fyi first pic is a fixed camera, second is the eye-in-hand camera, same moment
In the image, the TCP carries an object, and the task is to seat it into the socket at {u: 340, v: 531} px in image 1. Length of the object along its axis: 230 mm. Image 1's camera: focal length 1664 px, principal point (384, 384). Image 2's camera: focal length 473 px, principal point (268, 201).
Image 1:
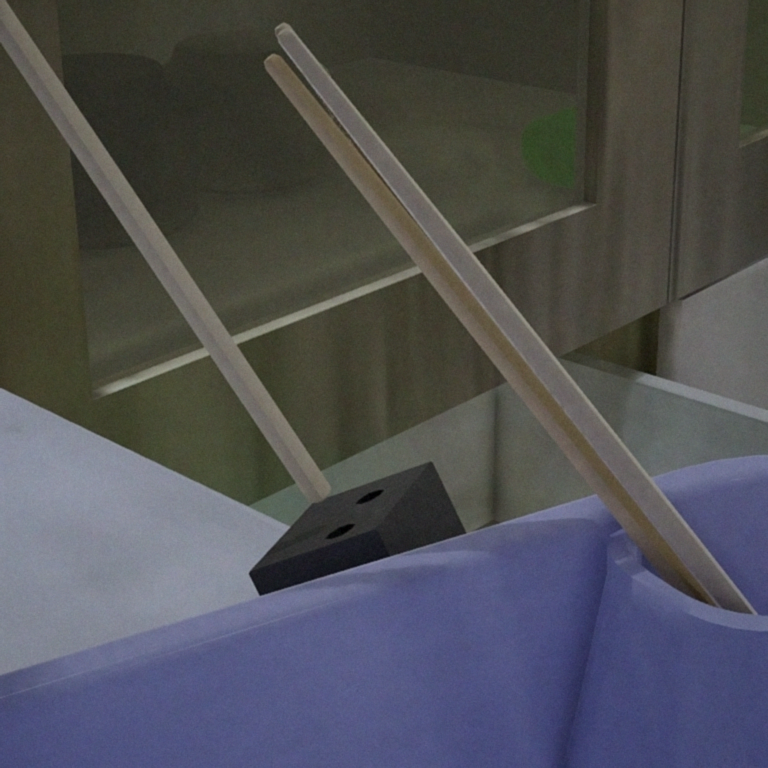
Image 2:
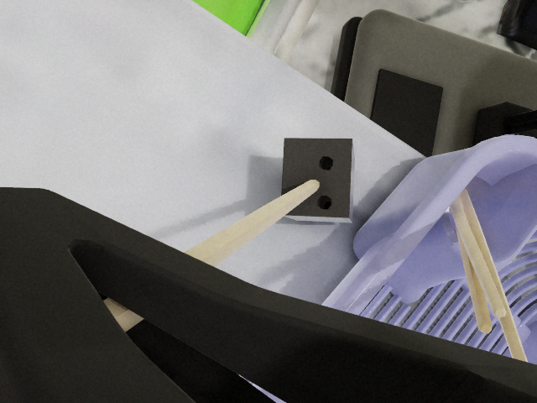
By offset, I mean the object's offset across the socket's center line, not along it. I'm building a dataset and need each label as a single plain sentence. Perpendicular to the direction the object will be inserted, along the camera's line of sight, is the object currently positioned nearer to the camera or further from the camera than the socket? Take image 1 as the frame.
It is positioned further from the camera.
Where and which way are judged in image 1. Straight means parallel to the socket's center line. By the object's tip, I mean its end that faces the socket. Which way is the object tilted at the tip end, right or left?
Right
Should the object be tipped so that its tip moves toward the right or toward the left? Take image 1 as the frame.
Its tip should move toward the left.
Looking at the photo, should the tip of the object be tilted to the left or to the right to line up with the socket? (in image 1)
To the left.
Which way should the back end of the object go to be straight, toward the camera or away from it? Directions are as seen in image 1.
Away from the camera, by 10°.
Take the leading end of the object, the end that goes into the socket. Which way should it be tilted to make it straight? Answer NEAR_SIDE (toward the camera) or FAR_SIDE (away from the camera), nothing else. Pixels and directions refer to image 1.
NEAR_SIDE
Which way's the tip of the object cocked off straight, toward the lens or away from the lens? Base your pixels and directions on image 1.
Away
